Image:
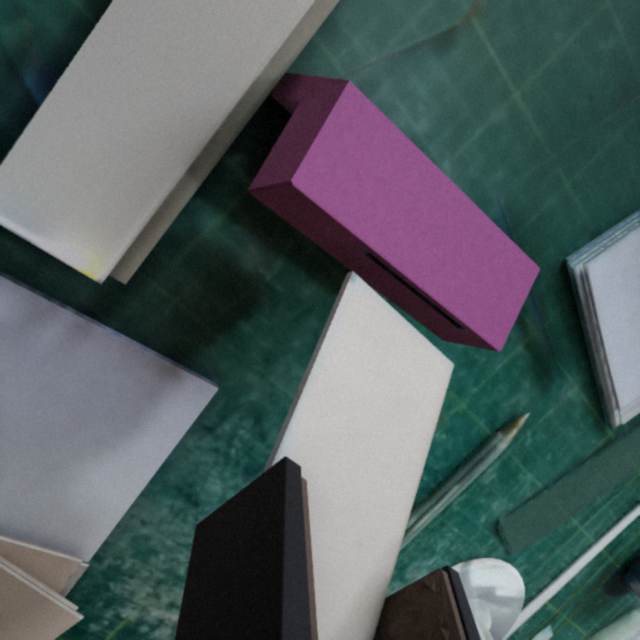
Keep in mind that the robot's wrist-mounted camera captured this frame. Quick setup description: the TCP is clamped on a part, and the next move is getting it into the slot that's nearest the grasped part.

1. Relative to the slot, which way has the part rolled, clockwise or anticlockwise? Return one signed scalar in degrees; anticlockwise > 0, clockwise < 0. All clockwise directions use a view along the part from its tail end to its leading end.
+3
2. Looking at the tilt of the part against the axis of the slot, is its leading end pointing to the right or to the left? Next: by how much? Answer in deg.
left, 7 degrees
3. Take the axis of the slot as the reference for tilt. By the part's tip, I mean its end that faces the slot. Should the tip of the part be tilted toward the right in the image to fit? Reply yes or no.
yes
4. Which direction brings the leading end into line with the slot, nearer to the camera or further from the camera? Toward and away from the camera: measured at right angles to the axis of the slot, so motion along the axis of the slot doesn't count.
further
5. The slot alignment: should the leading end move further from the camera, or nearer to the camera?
further
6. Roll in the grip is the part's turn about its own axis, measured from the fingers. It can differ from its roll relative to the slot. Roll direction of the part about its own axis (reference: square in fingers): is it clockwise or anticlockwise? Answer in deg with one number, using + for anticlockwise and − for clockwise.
+1
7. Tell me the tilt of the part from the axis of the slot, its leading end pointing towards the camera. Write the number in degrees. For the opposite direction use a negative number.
-20
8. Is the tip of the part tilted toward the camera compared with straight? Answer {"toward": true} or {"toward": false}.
{"toward": false}
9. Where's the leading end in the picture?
(403, 319)
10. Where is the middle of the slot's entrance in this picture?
(416, 292)
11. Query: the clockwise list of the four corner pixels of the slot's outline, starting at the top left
(363, 252), (370, 253), (464, 329), (457, 327)
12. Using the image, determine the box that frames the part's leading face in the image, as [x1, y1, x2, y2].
[347, 273, 455, 360]
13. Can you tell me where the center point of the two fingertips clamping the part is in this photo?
(335, 554)
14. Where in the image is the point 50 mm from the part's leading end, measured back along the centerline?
(343, 490)
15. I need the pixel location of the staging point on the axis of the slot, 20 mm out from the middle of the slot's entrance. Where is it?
(386, 352)
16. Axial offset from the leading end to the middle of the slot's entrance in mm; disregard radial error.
11.6 mm
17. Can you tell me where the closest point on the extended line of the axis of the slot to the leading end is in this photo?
(399, 327)
